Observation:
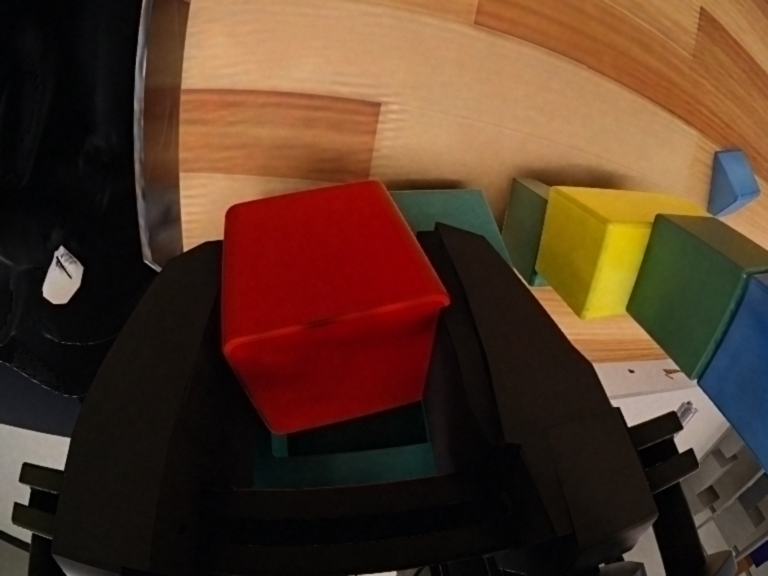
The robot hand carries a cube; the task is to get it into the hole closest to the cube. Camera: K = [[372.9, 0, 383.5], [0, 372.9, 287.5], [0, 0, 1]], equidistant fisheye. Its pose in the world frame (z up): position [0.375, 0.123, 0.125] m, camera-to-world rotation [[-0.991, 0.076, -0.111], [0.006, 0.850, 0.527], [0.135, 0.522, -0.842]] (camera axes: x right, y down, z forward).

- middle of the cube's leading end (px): [333, 353]
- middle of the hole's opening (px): [350, 369]
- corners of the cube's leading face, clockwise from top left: [258, 313], [380, 287], [427, 399], [274, 437]
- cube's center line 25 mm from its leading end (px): [319, 259]
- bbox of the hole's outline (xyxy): [271, 293, 444, 456]
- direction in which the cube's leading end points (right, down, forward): [-0.02, 0.70, 0.72]
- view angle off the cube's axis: 34°
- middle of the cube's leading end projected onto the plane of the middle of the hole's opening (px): [335, 363]
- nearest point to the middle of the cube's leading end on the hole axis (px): [349, 360]
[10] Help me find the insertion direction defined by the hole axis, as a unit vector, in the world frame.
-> [0.00, 0.90, -0.43]
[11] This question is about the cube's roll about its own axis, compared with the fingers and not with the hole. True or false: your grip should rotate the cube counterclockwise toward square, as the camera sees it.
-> False
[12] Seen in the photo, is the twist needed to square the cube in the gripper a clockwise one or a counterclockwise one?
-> It's a clockwise twist.
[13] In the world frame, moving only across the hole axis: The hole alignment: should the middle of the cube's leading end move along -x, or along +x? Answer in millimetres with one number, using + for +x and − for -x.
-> -2.9
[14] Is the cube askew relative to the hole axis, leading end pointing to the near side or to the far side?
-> near side
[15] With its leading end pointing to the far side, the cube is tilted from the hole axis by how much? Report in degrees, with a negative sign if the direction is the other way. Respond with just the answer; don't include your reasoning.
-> -12
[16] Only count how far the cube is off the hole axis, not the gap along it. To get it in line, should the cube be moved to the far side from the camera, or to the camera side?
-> To the camera side, 1.9 mm.
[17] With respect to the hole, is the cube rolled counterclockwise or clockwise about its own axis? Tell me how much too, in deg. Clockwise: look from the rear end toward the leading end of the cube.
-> counterclockwise, 9°
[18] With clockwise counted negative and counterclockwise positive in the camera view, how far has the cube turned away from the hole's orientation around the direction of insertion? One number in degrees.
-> +9°
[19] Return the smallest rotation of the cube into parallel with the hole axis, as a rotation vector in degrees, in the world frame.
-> [-12, 0, -1]
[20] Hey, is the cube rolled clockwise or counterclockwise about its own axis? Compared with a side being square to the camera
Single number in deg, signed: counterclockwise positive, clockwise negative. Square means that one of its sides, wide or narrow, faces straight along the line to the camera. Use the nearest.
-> +5
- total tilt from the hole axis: 12°
